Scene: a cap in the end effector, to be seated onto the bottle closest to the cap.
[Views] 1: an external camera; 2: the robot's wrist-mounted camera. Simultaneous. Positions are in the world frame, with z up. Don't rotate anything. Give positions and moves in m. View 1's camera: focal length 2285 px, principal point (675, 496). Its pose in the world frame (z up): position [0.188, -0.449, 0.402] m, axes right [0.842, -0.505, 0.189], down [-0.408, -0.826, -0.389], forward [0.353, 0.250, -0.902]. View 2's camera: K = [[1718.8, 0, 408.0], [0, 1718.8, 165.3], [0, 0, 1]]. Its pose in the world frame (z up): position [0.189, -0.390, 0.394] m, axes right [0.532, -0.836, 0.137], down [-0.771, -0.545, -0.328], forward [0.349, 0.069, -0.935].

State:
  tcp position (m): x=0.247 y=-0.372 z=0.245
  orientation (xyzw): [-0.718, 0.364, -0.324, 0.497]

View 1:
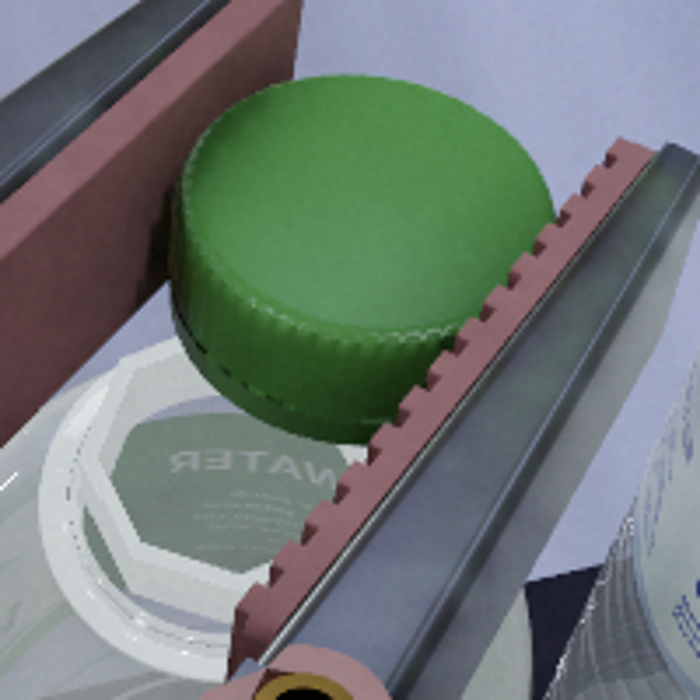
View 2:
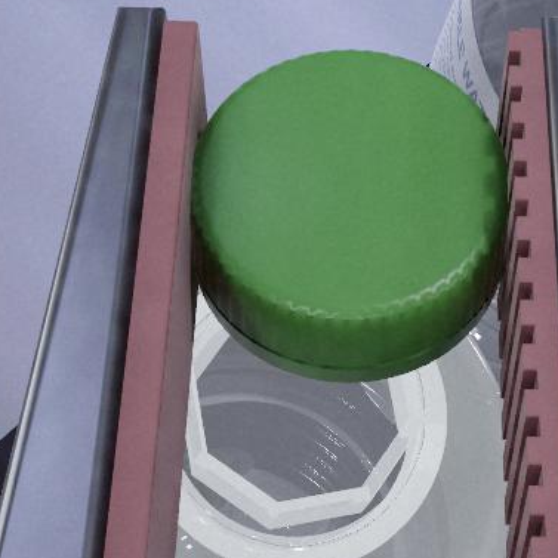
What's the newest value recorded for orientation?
[-0.718, 0.364, -0.324, 0.497]

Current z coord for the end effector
0.245 m
